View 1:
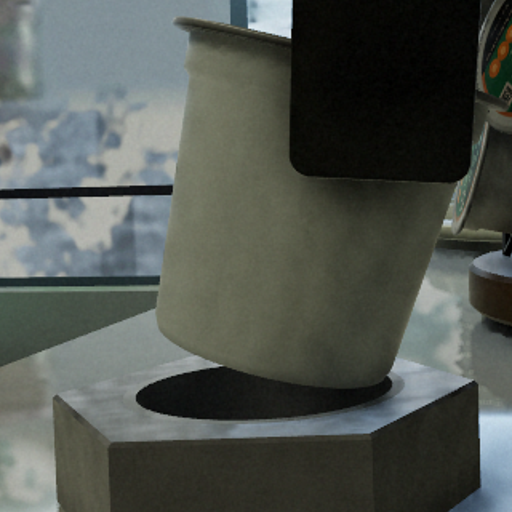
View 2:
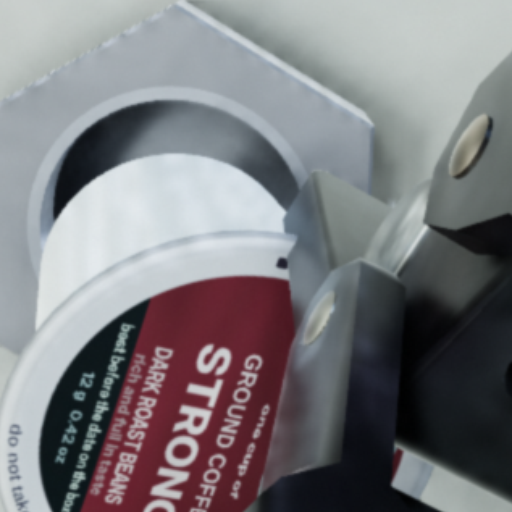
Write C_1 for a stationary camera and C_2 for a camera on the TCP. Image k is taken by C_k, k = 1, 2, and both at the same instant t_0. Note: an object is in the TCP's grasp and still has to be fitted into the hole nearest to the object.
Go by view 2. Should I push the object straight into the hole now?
No. Tilt the object's back end 12.0° left and 10.5° up in the image, pivoting on its leading end. Shift the object 3.7 mm up in the image. Then push it straight in.
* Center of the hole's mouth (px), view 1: [266, 387]
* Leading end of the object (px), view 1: [272, 348]
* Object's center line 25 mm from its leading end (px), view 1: [312, 189]
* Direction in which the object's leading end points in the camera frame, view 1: [-0.25, 0.97, 0.08]
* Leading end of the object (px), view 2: [169, 270]
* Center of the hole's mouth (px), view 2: [174, 234]
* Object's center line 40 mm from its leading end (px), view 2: [223, 421]
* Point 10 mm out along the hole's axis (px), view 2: [169, 251]
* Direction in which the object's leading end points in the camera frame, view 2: [-0.23, -0.42, 0.88]
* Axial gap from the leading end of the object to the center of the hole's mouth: 6.6 mm
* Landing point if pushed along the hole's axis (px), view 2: [172, 258]
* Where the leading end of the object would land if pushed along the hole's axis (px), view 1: [274, 391]
